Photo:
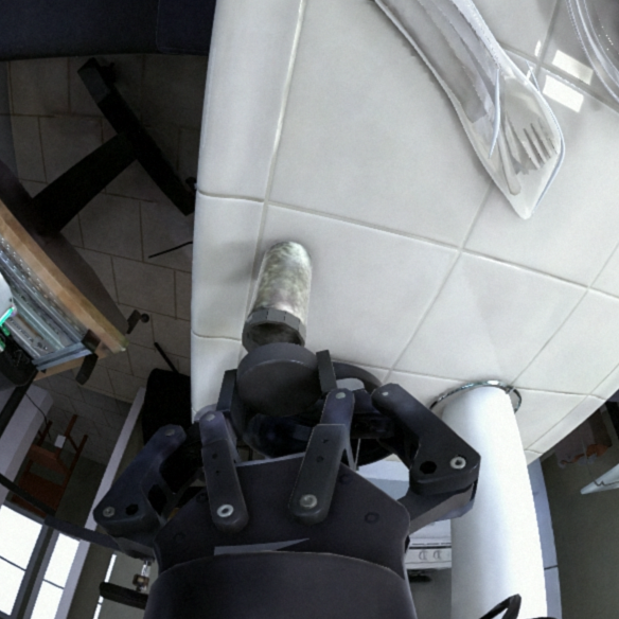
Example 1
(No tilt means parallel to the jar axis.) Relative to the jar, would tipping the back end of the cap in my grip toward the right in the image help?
No

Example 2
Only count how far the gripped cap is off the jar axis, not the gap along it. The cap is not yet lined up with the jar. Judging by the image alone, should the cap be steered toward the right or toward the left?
Toward the left

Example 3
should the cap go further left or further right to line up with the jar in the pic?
further left

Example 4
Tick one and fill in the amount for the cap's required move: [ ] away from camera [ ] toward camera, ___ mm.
Away from camera, 11.1 mm

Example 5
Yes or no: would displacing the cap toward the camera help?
No

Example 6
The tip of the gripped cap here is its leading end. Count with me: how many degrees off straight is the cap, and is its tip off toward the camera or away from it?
8 degrees, away from the camera.

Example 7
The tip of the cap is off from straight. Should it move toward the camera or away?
toward
